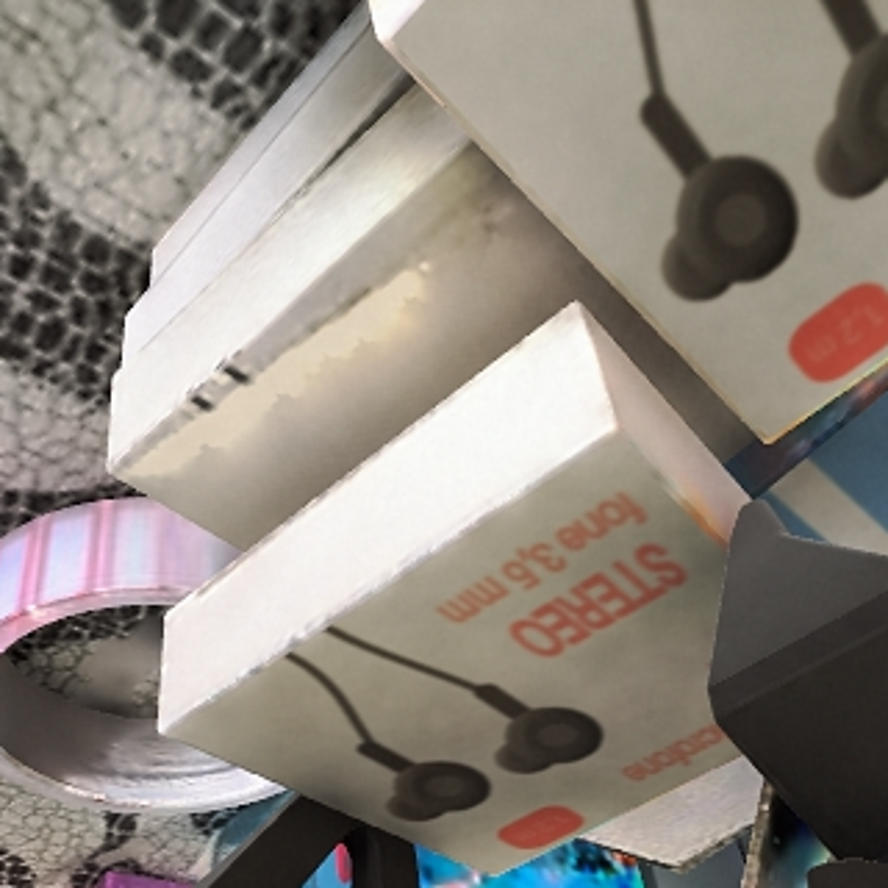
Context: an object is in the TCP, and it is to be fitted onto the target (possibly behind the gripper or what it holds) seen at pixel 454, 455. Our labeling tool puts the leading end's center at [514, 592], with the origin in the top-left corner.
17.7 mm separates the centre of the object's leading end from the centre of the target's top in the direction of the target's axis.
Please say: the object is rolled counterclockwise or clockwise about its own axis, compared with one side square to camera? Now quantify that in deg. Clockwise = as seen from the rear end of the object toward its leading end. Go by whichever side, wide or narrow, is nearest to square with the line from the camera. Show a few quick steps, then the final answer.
Across its leading end, its midline runs from [340, 700] to [723, 463]
Square to the camera, that would run from [277, 640] to [752, 545]
So it's rolled about 30° counterclockwise
So: counterclockwise, 30 deg
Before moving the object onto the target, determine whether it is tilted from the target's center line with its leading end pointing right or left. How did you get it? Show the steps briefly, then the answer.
Leading end at [514, 592]
20 mm back along its center line: [535, 695]
If it were straight, that would be at [538, 692]
The difference has a component of 4.1 px left
At about 6.8 px/mm, that's 4.1 / 6.8 = 0.6 mm
Its rear end leans asin(0.6 / 20) = 2° that way, so its leading end points right
So: right
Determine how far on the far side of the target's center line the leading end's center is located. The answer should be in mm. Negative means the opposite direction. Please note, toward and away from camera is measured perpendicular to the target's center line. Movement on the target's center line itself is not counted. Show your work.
Leading end at [514, 592], target at [454, 455]
Gap along the axis ≈ 17.7 mm
Pushed straight on, it lands at [496, 515]
Its miss has a component of 67.5 px to the far side
Scale that way ≈ 4.57 px/mm
Offset = 67.5 / 4.57 = 14.8 mm
So: 14.8
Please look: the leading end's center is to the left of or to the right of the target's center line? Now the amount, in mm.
right, 4.5 mm
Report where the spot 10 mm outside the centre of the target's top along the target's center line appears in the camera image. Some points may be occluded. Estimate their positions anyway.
[463, 498]
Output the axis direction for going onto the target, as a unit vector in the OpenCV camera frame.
[-0.19, -0.77, 0.61]
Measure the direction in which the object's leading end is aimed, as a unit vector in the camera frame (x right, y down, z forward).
[-0.16, -0.79, 0.59]
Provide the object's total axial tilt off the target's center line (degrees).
2 deg
